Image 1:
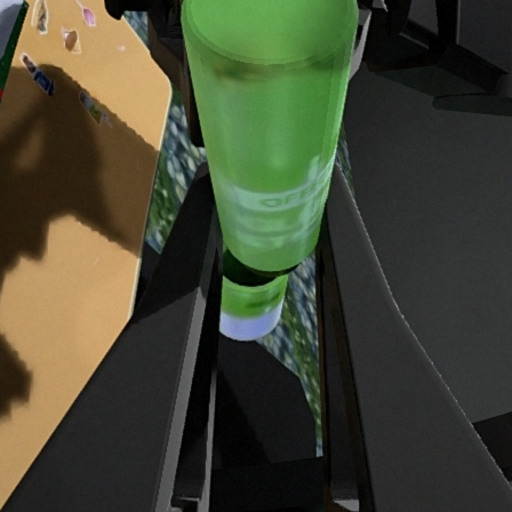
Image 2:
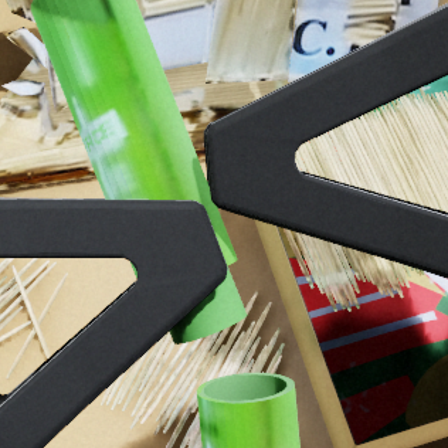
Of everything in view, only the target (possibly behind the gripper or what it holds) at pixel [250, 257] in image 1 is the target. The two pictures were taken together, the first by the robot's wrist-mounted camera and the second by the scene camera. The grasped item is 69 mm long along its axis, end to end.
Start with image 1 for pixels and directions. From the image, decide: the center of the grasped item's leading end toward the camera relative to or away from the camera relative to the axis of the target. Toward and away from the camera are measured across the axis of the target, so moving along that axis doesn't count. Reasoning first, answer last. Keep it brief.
Image 1: leading end at (271, 244), target at (250, 257)
Image 2: leading end at (210, 328), target at (245, 387)
Let g be the gap along the axis, d the offset away from image 1's camera, and s the offset to the right in image 1
s ≈ 4.2 mm
In image 1 it looks 3.3 mm out along the axis: 0.58 g + 0.81 d - 0.02 s = 3.3
In image 2 it looks 11.2 mm out along the axis: 0.95 g - 0.02 d - 0.3 s = 11.2
Solving: g = 13.0 mm, d = -5.1 mm
Final answer: toward
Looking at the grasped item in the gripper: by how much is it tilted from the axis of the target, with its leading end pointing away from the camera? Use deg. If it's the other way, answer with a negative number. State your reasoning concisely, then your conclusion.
Leading end at (271, 244)
50 mm back along its center line: (270, 103)
If it were straight, that would be at (299, 37)
The difference has a component of 56.8 px toward the camera
At about 4.09 px/mm, that's 56.8 / 4.09 = 13.9 mm
Its tail end leans asin(13.9 / 50) = 16° that way, so its leading end points away from the camera
Final answer: 16
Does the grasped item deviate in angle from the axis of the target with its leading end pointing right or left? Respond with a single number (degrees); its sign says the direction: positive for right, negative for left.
4
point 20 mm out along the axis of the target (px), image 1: (256, 201)
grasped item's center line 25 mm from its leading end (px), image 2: (161, 204)
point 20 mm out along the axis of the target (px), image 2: (235, 285)
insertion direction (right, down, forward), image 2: [0.11, 0.99, 0.11]
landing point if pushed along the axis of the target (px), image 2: (217, 395)
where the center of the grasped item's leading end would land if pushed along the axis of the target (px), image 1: (266, 278)
